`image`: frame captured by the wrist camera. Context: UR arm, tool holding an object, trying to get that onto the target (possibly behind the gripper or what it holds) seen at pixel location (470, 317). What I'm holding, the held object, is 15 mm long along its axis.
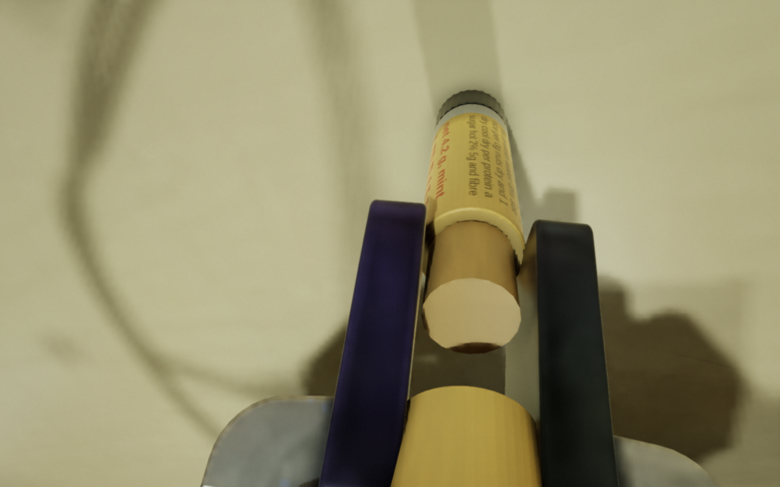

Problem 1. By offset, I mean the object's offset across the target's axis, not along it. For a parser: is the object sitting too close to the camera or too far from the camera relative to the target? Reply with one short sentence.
It is too far from the camera.

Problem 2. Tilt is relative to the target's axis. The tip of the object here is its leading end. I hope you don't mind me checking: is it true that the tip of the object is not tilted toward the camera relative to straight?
No

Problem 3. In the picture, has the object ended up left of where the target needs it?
Yes

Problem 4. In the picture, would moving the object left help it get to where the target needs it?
No

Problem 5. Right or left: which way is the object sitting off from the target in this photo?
left
